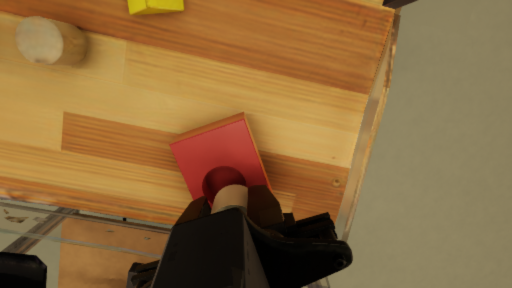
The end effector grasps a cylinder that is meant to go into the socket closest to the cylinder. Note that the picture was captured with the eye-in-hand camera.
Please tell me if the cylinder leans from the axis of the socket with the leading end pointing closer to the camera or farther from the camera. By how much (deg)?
0 degrees
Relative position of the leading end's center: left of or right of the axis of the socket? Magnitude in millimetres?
Right, 8.7 mm
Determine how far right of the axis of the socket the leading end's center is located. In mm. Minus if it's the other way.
8.7
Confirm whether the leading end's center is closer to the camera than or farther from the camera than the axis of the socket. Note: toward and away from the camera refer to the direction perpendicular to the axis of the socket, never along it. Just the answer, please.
Farther
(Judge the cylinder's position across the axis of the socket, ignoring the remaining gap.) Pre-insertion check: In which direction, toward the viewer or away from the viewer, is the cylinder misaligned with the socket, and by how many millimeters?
Away from the viewer, 3.8 mm
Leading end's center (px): (235, 204)
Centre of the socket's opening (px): (224, 186)
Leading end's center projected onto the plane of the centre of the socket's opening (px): (236, 193)
